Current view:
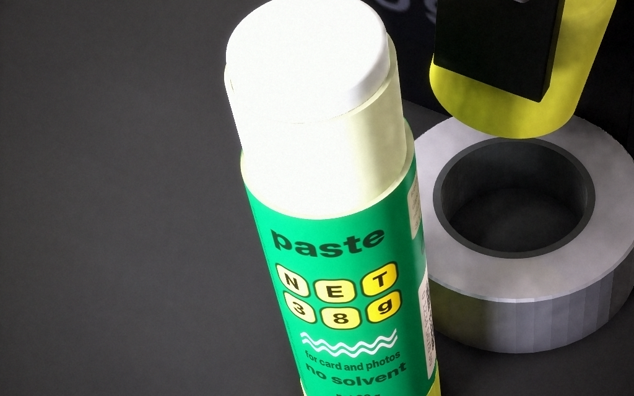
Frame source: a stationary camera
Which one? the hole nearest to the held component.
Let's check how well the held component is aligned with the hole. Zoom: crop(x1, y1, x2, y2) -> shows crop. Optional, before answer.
crop(304, 0, 634, 330)
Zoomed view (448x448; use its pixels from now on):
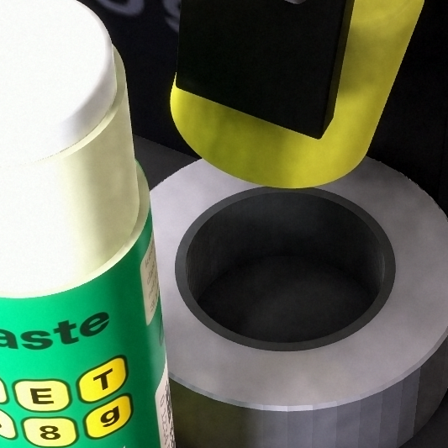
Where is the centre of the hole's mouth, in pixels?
(283, 264)
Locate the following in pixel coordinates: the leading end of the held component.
(270, 114)
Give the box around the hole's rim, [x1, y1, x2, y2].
[185, 192, 384, 342]
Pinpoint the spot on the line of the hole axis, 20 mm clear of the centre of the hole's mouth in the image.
(283, 184)
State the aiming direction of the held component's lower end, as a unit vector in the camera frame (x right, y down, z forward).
[-0.10, 0.64, 0.76]
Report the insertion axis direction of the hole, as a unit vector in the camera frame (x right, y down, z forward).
[0.14, 0.64, 0.76]
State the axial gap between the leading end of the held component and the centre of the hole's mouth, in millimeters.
37.9 mm
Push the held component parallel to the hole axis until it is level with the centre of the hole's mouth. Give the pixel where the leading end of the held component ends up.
(272, 274)
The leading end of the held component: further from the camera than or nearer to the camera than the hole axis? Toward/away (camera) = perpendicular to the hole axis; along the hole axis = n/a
Nearer
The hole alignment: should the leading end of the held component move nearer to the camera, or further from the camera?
Further
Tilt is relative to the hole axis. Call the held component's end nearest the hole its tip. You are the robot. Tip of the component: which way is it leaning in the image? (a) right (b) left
b
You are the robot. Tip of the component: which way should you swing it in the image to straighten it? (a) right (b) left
a
